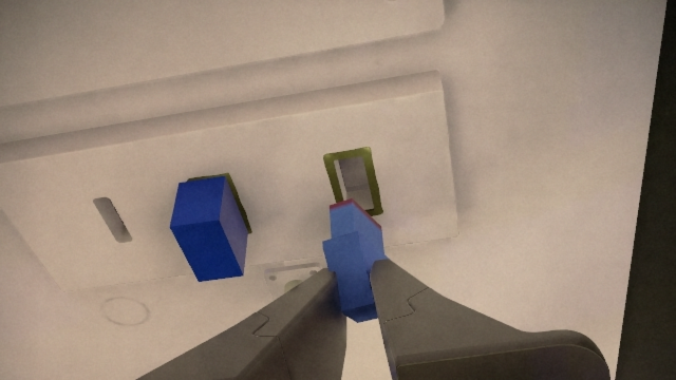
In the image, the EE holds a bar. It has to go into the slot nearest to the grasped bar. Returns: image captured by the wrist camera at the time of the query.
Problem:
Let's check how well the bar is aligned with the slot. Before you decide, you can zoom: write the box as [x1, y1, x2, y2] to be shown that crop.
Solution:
[250, 100, 480, 330]
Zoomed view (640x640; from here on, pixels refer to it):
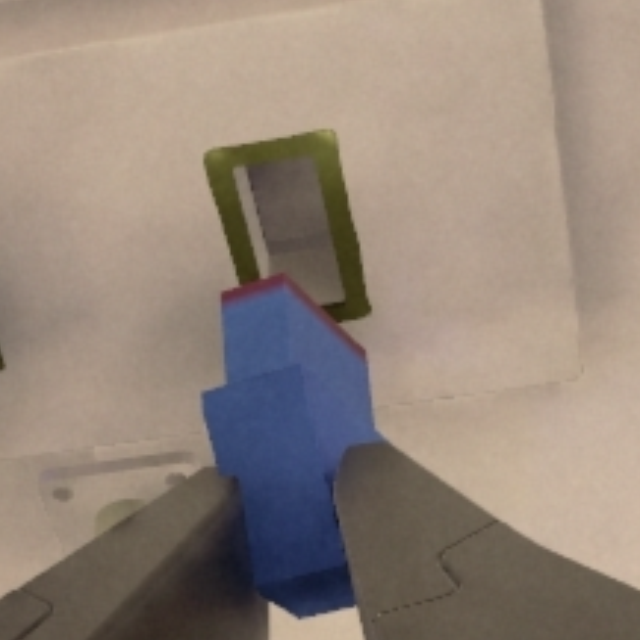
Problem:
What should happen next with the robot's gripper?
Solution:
Tilt the bar's back end 2° left and 16° closer to the camera, pivoting on its leading end. Roll it 17° clockwise, as seen from its back end. Move the bar 5.8 mm closer to the camera. Then guide it straight in.
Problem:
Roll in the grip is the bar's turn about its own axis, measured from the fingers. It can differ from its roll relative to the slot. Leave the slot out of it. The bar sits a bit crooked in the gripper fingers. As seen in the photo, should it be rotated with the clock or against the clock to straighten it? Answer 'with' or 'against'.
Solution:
with
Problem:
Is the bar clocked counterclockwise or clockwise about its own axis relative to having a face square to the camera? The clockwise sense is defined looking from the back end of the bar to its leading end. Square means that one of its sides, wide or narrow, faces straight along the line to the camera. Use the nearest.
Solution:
Counterclockwise
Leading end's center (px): (295, 323)
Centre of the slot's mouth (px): (290, 239)
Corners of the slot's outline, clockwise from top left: (229, 167), (313, 154), (347, 306), (269, 318)
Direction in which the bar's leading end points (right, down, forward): [-0.07, -0.86, 0.51]
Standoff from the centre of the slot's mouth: 5.0 mm
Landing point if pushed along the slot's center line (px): (293, 284)
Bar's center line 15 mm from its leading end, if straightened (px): (301, 447)
